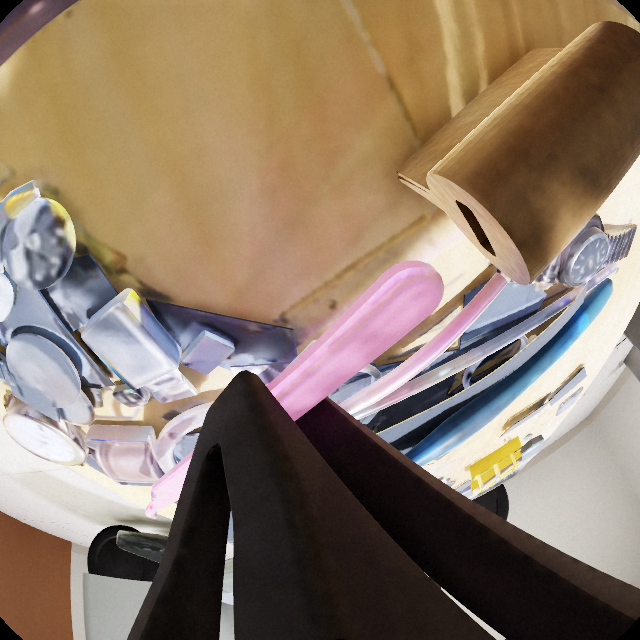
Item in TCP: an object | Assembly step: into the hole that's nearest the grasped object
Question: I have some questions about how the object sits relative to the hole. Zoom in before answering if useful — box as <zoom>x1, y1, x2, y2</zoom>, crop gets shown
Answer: <zoom>250, 100, 560, 410</zoom>
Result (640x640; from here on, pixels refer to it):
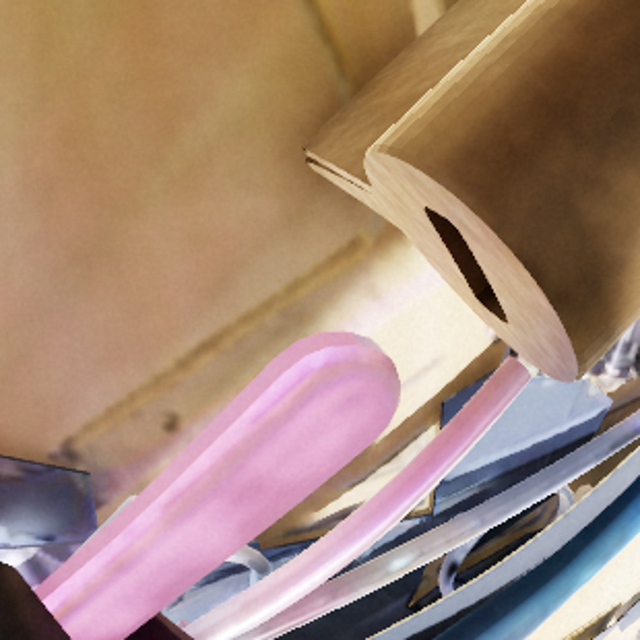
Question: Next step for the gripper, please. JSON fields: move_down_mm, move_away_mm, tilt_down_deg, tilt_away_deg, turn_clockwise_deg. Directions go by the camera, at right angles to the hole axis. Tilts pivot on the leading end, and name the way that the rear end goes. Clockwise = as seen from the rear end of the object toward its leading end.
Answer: {"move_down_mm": -0.3, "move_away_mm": 2.9, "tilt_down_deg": 1, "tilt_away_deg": -1, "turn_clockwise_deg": 2}
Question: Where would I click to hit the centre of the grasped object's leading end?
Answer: (387, 353)
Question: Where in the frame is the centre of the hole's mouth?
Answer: (469, 268)
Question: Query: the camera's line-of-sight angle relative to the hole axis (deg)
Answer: 77
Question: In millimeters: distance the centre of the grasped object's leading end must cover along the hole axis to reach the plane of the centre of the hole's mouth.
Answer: 9.4 mm
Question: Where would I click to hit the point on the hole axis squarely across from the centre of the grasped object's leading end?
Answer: (383, 351)
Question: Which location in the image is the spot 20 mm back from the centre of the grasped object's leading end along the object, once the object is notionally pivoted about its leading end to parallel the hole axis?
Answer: (192, 529)
